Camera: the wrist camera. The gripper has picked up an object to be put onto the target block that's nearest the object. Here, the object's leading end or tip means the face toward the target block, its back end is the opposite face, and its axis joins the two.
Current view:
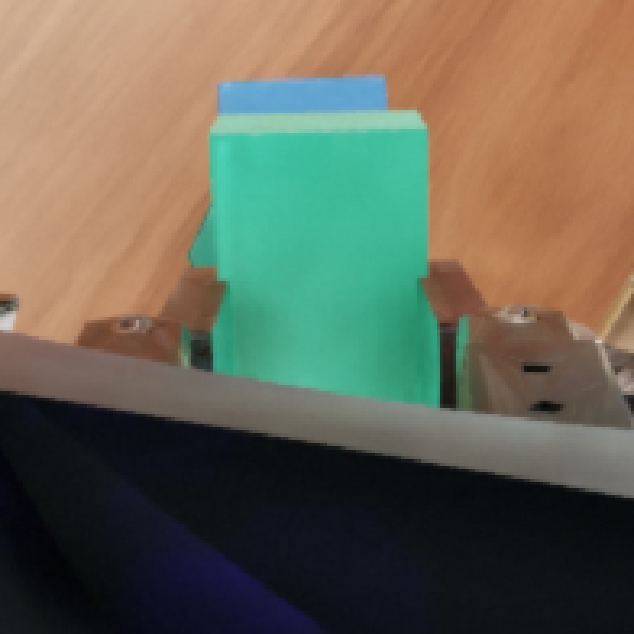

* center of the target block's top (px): (311, 252)
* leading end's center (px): (322, 314)
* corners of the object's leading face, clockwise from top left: (218, 114), (416, 109), (416, 488), (238, 493)
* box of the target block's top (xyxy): [215, 74, 409, 437]
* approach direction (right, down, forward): [-0.11, 0.23, 0.97]
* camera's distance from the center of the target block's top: 17.3 cm
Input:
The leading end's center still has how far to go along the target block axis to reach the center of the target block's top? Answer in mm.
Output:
Can't tell exactly from nearly end-on: probably 4 to 22 mm. A side view would settle it.
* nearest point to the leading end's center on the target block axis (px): (322, 243)
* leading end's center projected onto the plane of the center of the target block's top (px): (311, 316)
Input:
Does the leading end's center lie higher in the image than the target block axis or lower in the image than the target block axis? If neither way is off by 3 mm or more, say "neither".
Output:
lower
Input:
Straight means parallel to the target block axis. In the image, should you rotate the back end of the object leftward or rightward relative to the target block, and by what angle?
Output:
Rightward, 5°
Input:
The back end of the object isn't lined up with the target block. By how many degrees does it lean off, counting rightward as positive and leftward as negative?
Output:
-5°
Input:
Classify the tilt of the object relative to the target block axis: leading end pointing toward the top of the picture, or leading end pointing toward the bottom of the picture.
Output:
up
